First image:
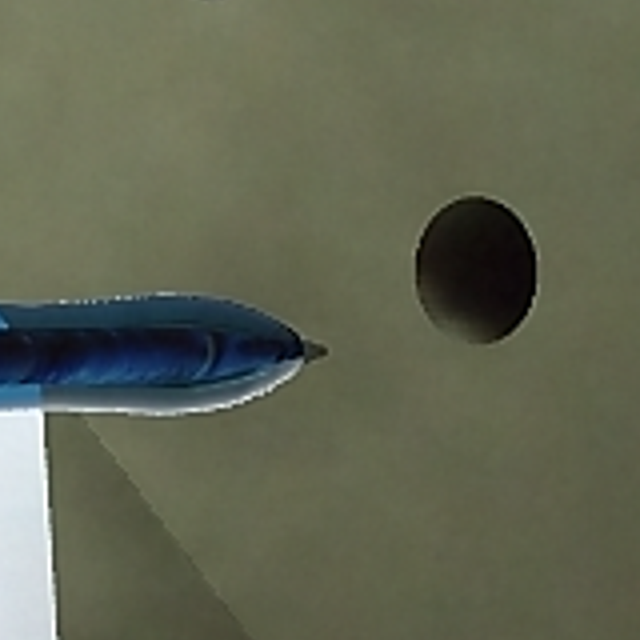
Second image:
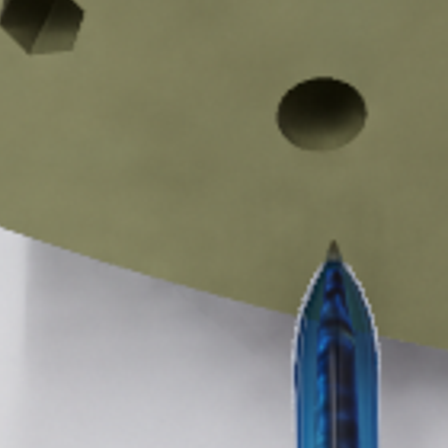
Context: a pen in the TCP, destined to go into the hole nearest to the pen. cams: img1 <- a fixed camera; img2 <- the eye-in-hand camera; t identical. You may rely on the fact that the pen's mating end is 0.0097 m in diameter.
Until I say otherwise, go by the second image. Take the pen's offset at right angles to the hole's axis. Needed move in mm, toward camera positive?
6.8 mm
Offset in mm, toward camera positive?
-6.8 mm
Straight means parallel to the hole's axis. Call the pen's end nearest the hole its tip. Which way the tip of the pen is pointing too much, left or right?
It points too much to the right.
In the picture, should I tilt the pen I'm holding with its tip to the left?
Yes
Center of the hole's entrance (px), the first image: (475, 271)
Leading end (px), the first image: (326, 351)
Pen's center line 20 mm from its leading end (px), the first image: (172, 354)
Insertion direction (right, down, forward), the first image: [0.62, 0.00, 0.78]
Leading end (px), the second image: (333, 241)
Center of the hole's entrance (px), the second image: (321, 115)
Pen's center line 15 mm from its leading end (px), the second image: (335, 329)
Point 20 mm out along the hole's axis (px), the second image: (331, 207)
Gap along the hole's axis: 18.8 mm
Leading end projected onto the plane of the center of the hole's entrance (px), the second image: (324, 153)
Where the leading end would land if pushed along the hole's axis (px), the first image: (455, 346)
